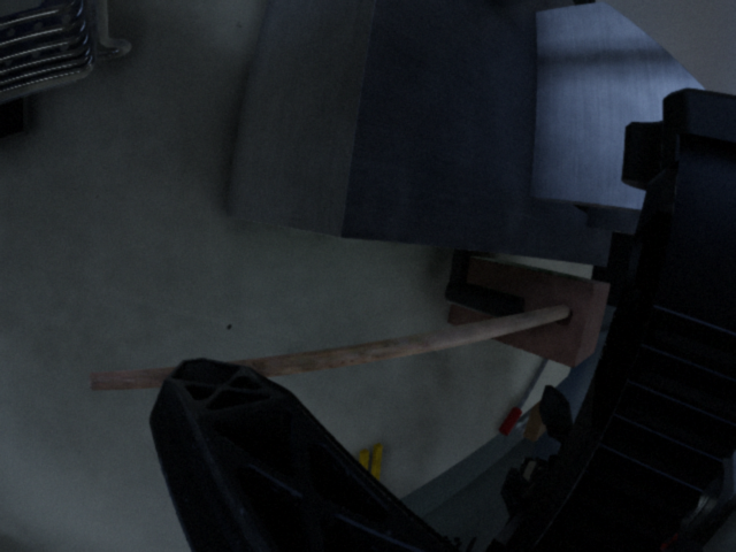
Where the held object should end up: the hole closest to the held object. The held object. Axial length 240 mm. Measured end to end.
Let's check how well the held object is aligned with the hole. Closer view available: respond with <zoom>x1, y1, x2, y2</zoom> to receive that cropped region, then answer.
<zoom>510, 240, 630, 360</zoom>
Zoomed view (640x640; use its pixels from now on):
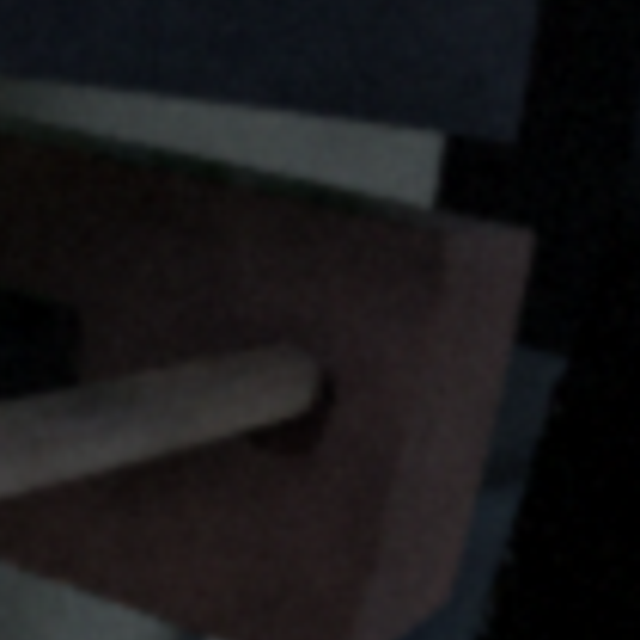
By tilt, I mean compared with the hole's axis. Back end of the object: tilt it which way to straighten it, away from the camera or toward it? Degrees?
Toward the camera, 5°
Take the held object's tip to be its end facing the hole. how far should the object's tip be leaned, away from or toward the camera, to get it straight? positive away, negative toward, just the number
+5°
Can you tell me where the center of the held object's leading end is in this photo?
[288, 378]
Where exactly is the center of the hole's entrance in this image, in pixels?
[284, 404]
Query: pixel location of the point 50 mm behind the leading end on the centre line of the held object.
[104, 425]
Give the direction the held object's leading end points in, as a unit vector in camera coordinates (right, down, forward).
[0.82, -0.01, 0.57]
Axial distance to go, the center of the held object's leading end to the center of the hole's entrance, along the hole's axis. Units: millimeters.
Hard to tell from this far: about 0 to 24 mm. A closer look would settle it.
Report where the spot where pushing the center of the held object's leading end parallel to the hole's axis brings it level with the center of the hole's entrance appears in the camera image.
[300, 376]
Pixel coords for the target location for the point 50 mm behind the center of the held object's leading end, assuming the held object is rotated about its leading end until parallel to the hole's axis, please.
[143, 413]
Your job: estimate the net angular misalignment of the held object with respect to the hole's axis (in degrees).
5°
